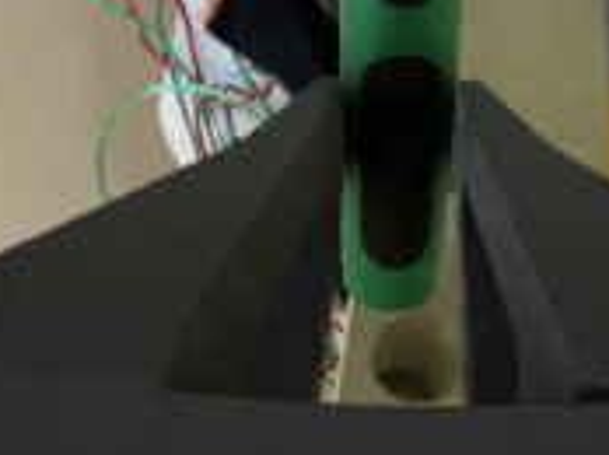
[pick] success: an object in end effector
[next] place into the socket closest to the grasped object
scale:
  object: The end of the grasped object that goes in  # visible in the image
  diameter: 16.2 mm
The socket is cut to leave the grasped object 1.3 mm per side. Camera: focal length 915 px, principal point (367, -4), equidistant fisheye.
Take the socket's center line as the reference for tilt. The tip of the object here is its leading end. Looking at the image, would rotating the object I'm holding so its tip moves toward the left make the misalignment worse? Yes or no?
No

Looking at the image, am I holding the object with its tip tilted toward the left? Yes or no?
No

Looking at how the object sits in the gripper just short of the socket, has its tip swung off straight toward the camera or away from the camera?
Its tip has swung 12.9° toward the camera.

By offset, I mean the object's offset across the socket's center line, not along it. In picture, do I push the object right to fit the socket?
Yes

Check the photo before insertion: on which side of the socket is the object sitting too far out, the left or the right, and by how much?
The left, 9 mm
